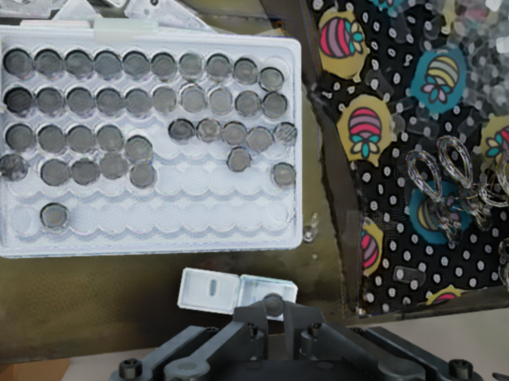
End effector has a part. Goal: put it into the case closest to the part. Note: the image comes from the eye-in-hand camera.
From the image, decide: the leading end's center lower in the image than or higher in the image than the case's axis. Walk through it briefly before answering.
Leading end at (272, 304), case at (267, 299)
Gap along the axis ≈ 2.9 mm
Pushed straight in, it lands at (271, 302)
Its miss has a component of 2.9 px toward the bottom of the picture
Scale that way ≈ 2.1 px/mm
Offset = 2.9 / 2.1 = 1.4 mm
Answer: Lower
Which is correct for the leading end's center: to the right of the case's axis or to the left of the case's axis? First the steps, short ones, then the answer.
Leading end at (272, 304), case at (267, 299)
Gap along the axis ≈ 2.9 mm
Pushed straight in, it lands at (271, 302)
Its miss has a component of 4.3 px to the right
Scale that way ≈ 2.07 px/mm
Offset = 4.3 / 2.07 = 2.1 mm
Answer: Right
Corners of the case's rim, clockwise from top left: (244, 280), (295, 287), (289, 319), (239, 312)
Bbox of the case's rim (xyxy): [239, 280, 295, 319]
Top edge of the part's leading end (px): (272, 292)
